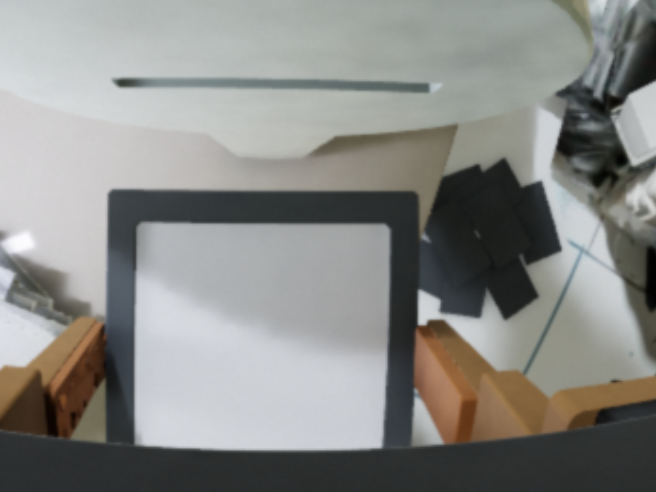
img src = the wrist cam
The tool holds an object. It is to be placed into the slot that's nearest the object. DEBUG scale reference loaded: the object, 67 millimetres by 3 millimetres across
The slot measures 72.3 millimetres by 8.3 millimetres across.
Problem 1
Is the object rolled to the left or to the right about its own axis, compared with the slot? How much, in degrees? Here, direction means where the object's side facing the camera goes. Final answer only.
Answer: 0 deg
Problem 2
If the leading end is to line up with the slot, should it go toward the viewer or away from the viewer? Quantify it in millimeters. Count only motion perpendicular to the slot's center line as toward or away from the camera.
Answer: 0 mm
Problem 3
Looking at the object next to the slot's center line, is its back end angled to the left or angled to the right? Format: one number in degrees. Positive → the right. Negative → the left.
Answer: 1
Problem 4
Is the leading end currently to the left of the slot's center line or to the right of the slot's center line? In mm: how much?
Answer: 3 mm left
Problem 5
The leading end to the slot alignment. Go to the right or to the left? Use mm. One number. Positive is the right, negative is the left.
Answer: 3
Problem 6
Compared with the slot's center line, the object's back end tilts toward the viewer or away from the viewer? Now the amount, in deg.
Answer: 0 deg
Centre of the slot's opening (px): (277,83)
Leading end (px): (263,191)
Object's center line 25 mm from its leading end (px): (262,308)
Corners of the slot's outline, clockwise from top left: (110,78), (443,84), (432,93), (118,87)
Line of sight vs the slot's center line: 75 deg
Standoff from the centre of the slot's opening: 23 mm
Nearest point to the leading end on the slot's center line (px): (275,191)
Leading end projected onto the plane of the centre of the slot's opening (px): (265,84)
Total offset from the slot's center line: 3 mm
